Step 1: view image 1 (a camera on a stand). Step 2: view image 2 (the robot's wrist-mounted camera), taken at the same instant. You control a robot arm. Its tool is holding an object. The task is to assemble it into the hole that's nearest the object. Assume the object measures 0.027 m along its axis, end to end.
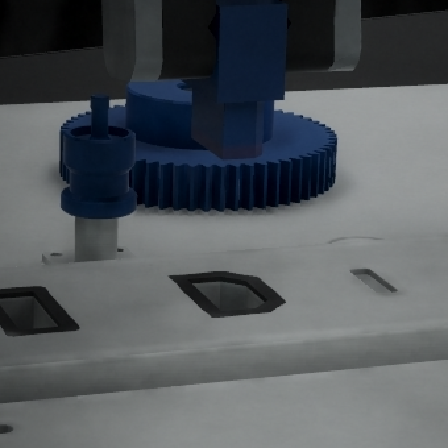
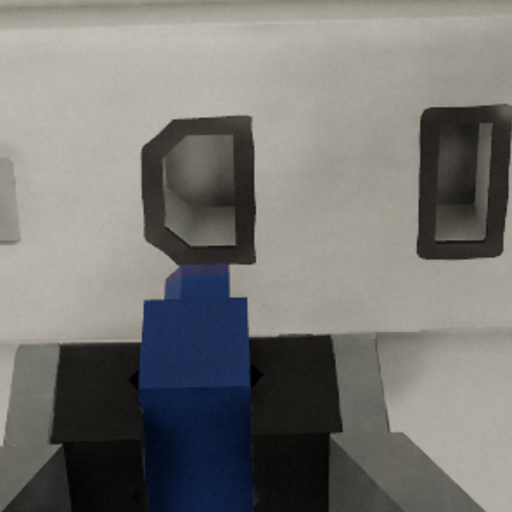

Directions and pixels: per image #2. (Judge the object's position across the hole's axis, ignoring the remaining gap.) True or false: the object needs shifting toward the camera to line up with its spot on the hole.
True

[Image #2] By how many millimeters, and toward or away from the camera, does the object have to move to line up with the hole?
3.5 mm toward the camera.

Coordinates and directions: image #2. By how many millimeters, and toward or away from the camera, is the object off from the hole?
3.5 mm away from the camera.
